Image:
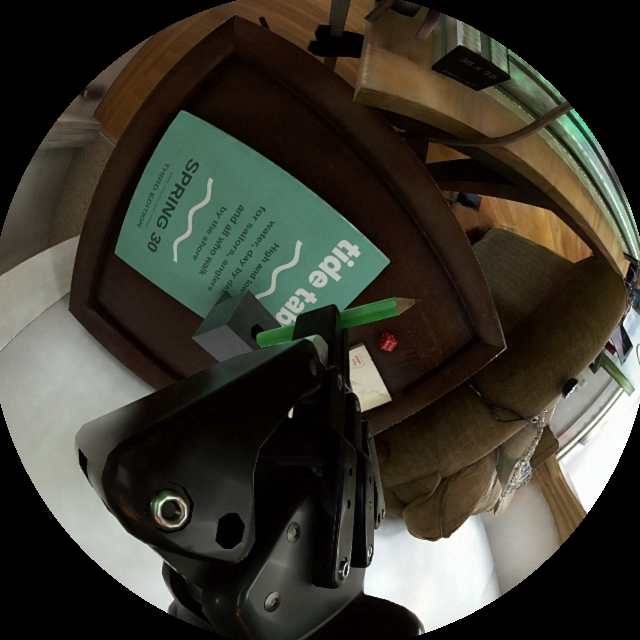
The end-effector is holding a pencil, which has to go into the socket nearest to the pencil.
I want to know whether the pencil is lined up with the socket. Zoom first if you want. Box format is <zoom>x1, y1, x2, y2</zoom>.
<zoom>210, 290, 310, 390</zoom>
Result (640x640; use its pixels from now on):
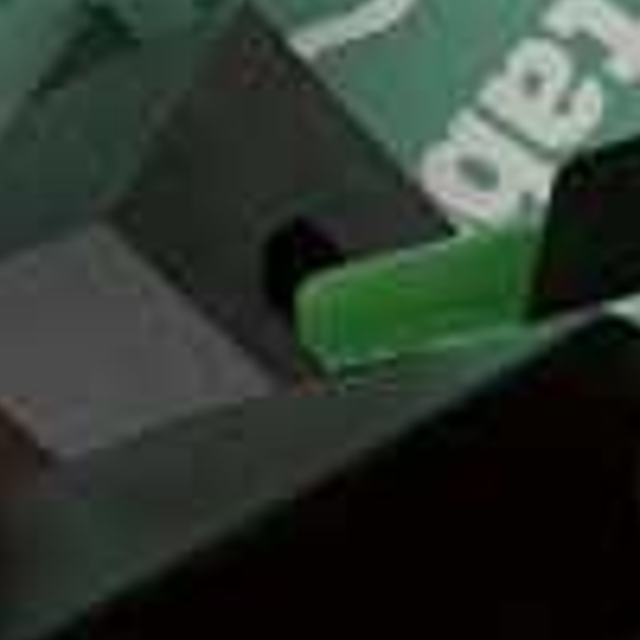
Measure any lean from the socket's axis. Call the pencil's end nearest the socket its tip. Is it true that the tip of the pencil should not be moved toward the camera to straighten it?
Yes
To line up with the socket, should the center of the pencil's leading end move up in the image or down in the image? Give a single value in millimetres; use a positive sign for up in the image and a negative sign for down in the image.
+4.4
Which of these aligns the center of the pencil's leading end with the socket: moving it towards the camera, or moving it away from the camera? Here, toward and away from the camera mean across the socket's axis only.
away
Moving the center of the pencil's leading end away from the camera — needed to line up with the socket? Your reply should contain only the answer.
yes
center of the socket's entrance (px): (305, 277)
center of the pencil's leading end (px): (323, 321)
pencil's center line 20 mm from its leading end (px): (507, 275)
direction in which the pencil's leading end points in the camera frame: [-0.90, 0.23, 0.36]
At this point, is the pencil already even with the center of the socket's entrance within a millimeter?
no
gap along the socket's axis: 11.4 mm
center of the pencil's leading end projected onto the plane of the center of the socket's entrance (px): (245, 340)
